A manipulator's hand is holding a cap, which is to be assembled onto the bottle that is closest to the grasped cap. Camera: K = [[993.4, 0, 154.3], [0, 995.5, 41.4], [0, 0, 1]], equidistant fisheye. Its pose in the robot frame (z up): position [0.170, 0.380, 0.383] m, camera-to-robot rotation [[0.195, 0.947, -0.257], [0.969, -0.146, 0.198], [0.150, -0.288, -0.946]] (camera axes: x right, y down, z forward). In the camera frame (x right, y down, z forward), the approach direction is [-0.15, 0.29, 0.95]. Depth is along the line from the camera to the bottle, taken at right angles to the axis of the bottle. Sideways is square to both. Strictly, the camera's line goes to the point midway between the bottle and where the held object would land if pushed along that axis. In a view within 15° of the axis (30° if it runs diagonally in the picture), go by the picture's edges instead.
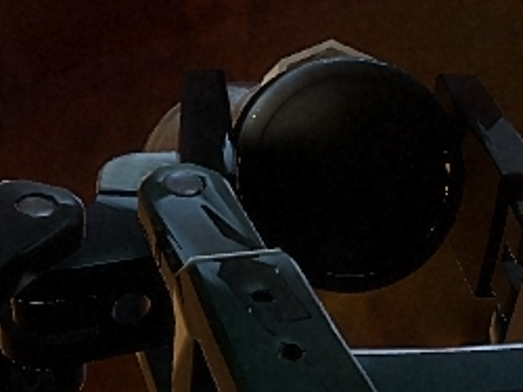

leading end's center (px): (330, 166)
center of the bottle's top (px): (335, 112)
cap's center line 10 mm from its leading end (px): (343, 171)
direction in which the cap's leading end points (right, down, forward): [-0.02, 0.04, 1.00]
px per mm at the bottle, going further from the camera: 4.7
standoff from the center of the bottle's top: 28.4 mm
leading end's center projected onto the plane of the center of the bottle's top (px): (283, 191)
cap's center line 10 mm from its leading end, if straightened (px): (350, 155)
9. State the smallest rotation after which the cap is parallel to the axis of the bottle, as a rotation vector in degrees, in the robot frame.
[-10, -13, 0]
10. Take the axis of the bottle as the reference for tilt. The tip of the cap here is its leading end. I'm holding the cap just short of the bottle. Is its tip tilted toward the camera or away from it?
Away from the camera.
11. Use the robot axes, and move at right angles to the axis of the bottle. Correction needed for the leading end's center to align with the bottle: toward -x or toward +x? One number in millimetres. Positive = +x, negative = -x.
-13.4
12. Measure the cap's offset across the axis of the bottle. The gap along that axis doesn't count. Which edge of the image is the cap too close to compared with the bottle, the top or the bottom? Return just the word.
bottom
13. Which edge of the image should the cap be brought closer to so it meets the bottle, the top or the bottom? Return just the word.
top
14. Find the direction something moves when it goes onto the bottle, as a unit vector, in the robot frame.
[0.00, 0.00, -1.00]
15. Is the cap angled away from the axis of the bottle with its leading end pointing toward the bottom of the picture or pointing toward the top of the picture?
up
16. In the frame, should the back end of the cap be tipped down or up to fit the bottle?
up
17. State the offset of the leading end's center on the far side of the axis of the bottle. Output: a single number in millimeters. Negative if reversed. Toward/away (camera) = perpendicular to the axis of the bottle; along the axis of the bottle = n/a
-17.9
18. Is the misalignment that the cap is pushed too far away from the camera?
No
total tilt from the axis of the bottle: 16°
